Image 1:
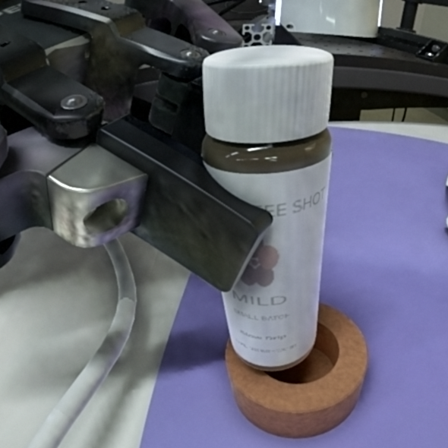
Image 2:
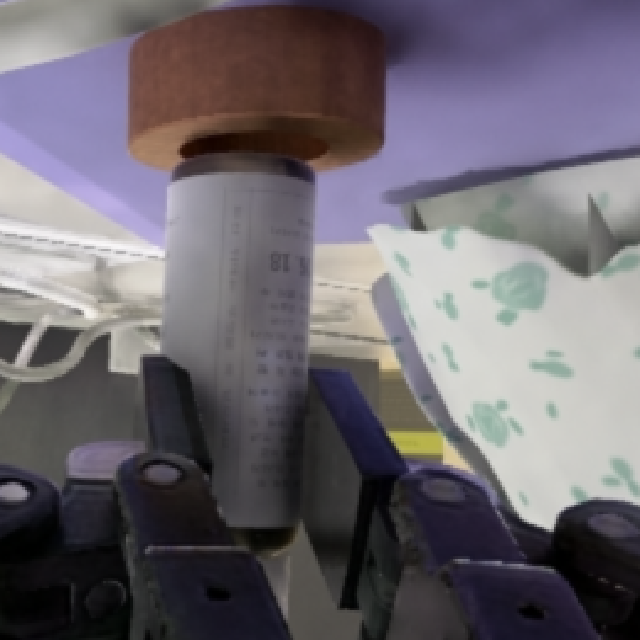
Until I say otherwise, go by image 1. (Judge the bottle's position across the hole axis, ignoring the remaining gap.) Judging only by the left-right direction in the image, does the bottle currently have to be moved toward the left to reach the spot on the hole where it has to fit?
No
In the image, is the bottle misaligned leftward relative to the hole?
Yes
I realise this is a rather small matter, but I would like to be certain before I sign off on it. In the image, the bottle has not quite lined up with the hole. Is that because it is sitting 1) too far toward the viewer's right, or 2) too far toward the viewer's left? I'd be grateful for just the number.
2
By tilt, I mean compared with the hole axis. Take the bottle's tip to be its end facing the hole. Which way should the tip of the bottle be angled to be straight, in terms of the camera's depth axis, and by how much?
Toward the camera, 2°
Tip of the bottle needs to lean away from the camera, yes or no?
No
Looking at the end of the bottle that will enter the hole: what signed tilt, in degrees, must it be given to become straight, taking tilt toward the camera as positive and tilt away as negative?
2°
